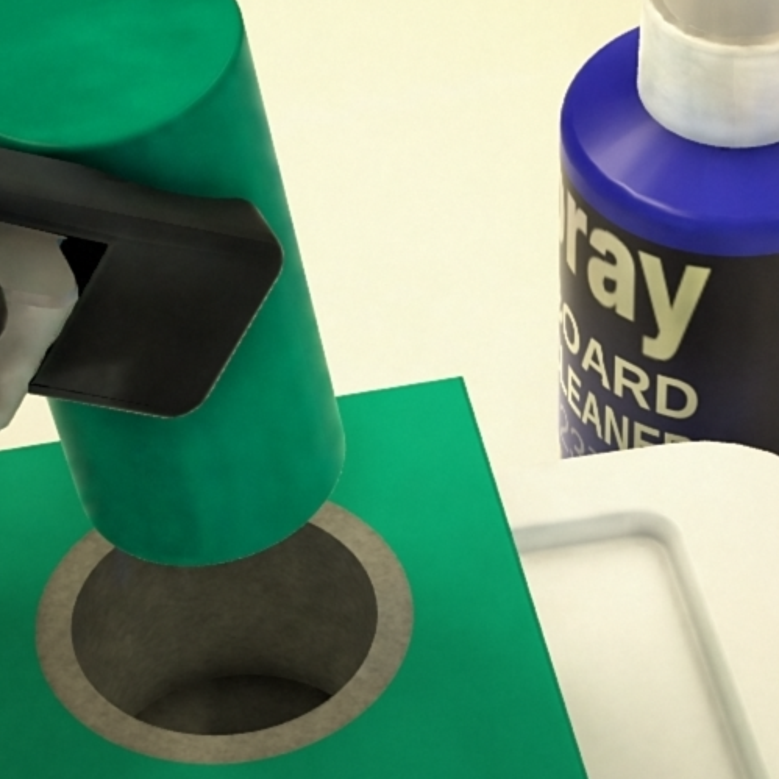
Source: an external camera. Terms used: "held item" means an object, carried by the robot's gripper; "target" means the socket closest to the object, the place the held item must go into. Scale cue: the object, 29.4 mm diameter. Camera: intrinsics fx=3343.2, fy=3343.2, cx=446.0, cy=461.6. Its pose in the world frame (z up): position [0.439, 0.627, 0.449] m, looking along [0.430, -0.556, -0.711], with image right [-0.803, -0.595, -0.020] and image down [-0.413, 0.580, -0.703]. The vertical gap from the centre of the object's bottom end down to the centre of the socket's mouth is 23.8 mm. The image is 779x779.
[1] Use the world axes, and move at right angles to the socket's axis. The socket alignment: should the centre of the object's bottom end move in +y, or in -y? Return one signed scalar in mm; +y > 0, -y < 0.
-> +0.6
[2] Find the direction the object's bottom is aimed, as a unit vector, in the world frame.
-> [-0.08, -0.10, -0.99]
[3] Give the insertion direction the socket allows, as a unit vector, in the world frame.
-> [0.00, 0.00, -1.00]
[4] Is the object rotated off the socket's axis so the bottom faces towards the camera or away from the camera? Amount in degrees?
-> away, 1°
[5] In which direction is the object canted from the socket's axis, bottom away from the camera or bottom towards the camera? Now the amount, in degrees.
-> away, 1°
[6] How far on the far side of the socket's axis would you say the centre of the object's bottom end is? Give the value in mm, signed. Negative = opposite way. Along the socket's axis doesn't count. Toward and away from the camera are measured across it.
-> +0.5
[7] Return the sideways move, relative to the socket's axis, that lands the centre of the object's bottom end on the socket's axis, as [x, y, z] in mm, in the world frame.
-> [-0.1, 0.6, 0.0]
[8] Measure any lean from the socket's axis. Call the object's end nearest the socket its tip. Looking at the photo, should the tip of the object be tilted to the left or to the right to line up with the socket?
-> To the left.
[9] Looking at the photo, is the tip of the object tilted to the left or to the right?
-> To the right.
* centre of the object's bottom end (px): (212, 466)
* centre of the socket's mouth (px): (224, 617)
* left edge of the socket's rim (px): (70, 633)
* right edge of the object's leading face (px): (346, 441)
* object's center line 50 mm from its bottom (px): (113, 121)
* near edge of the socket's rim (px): (236, 734)
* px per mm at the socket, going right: 8.8
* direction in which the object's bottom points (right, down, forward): [0.14, 0.67, 0.72]
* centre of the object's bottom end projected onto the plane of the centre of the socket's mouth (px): (227, 614)
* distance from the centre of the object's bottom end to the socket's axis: 0.6 mm
